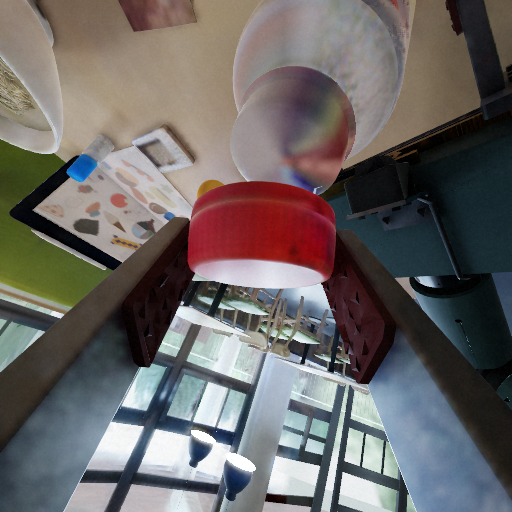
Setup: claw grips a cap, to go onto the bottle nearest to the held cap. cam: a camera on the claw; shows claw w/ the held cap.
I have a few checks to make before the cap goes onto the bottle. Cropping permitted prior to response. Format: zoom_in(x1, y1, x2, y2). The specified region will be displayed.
zoom_in(80, 60, 380, 360)
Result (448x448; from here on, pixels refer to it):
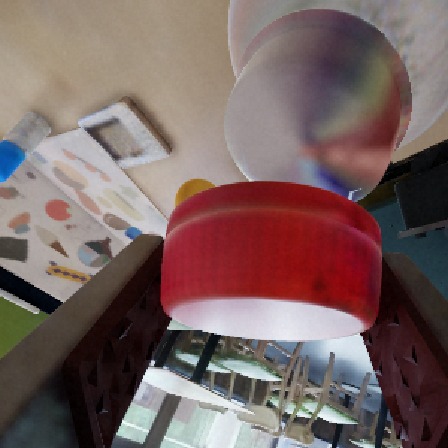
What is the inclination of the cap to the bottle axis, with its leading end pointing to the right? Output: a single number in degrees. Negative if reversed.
-17
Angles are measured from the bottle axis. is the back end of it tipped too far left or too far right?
right
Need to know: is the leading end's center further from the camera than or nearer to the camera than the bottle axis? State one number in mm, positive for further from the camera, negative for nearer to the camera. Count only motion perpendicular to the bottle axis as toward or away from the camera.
4.8
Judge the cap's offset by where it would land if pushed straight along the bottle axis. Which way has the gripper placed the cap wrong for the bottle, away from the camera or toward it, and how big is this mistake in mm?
Away from the camera, 4.8 mm.
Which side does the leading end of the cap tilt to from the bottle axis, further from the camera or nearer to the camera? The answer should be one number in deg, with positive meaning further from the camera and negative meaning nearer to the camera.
-6
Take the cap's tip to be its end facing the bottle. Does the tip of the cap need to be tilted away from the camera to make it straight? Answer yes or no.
yes
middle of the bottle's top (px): (302,151)
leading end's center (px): (273,240)
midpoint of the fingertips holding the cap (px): (269,282)
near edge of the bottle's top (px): (334,70)
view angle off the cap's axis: 65°
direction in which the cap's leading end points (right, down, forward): [0.07, -0.95, 0.29]
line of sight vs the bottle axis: 43°
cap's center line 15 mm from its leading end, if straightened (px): (247,305)
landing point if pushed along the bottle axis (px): (301,169)
